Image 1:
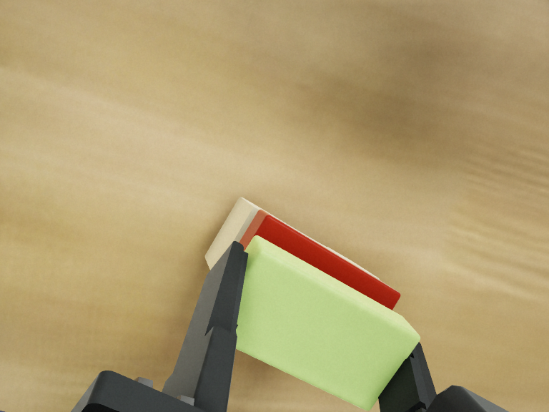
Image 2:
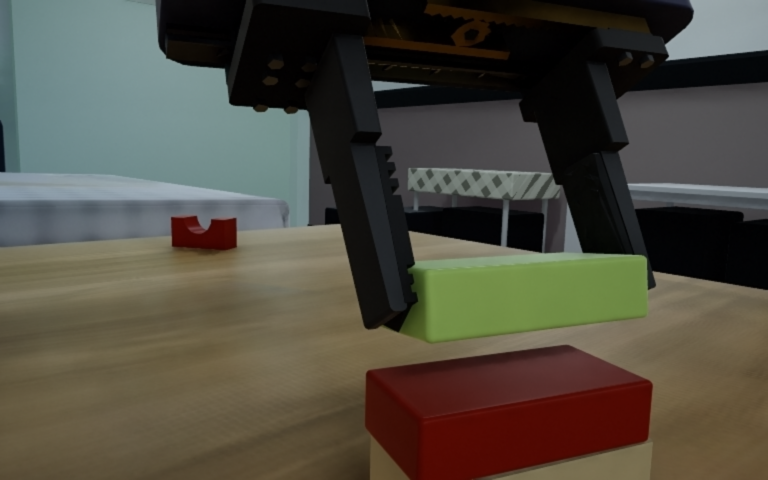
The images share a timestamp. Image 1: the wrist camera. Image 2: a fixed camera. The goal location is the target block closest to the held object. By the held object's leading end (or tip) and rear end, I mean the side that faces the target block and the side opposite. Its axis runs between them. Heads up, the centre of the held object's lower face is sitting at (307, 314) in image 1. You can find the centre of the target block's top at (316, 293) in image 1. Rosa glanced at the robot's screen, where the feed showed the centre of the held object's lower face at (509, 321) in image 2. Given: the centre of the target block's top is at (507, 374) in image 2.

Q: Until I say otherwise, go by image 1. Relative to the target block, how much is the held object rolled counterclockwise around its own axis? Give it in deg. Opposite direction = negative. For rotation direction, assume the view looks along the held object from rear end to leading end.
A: 1

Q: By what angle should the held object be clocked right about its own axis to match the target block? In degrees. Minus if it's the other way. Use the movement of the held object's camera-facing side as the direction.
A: 1

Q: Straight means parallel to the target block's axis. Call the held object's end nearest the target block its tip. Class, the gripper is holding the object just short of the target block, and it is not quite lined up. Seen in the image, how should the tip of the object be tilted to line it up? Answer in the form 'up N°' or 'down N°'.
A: down 6°

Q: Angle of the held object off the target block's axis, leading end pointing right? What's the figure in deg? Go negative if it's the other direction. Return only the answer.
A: 4

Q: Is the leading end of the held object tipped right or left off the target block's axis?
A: right

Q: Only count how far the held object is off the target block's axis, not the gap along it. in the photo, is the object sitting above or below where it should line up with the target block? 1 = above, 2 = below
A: 2
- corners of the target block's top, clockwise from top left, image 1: (267, 213), (404, 294), (361, 365), (220, 291)
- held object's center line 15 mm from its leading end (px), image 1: (319, 337)
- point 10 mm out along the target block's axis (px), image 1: (326, 302)
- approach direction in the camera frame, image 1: [-0.24, -0.14, 0.96]
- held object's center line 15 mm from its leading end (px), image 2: (507, 259)
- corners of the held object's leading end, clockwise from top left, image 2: (370, 325), (565, 304), (650, 317), (428, 345)
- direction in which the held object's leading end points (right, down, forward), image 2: [0.03, 1.00, 0.02]
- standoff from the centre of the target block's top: 10.7 mm
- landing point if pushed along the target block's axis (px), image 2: (506, 364)
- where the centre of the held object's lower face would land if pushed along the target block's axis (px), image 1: (298, 303)

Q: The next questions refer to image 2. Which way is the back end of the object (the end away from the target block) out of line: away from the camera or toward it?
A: Away from the camera

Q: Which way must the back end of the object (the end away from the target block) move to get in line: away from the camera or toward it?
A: Toward it

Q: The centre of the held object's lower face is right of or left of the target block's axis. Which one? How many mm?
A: left, 0.4 mm

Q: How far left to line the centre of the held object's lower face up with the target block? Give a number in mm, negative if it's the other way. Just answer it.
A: -0.4
